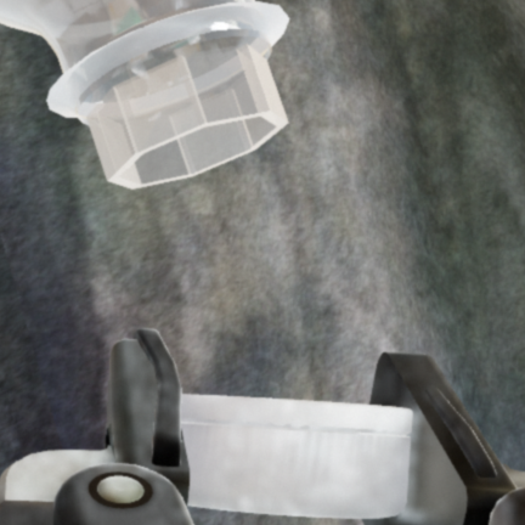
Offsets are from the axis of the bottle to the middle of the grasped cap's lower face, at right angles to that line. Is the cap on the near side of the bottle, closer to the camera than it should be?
Yes

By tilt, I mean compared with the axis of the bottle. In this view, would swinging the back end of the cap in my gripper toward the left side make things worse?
Yes

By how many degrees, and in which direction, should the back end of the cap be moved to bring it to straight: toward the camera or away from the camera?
2°, toward the camera

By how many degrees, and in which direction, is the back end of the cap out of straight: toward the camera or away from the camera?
2°, away from the camera

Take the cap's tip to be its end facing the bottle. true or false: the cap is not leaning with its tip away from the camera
true
